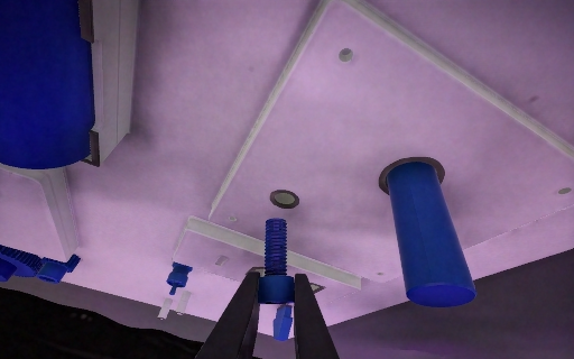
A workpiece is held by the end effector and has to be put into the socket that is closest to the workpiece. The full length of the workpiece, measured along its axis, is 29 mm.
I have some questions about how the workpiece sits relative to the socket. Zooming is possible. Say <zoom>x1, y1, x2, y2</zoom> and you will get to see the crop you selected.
<zoom>190, 140, 370, 320</zoom>
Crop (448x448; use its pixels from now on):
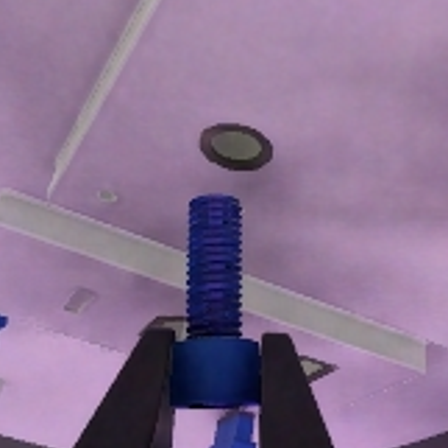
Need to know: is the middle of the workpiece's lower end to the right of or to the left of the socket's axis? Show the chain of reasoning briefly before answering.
Leading end at [215, 203], socket at [235, 148]
Gap along the axis ≈ 13.0 mm
Pushed straight in, it lands at [226, 137]
Its miss has a component of 10.8 px to the left
Scale that way ≈ 5.92 px/mm
Offset = 10.8 / 5.92 = 1.8 mm
=> Left
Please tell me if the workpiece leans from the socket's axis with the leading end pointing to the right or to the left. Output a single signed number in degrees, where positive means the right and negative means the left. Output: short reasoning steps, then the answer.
Leading end at [215, 203]
20 mm back along its center line: [216, 340]
If it were straight, that would be at [193, 328]
The difference has a component of 25.4 px to the right
At about 7.25 px/mm, that's 25.4 / 7.25 = 3.5 mm
Its back end leans asin(3.5 / 20) = 10° that way, so its leading end points to the left
=> -10
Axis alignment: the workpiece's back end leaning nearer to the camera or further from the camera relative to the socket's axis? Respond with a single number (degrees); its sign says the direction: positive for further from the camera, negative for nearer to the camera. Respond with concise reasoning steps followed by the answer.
If it were straight, the workpiece would be seen about 57° from end-on
It's seen about 71° from end-on
Its back end leans 71 - 57 = 14° further from the camera, so its leading end points nearer to the camera
=> 14
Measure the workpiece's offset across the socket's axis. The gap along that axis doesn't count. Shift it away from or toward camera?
Away
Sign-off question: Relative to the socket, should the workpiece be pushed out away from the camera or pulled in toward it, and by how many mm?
Out away from the camera, 2.4 mm
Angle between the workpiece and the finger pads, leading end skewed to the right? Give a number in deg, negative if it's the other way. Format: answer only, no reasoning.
-4
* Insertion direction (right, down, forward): [0.12, -0.74, 0.67]
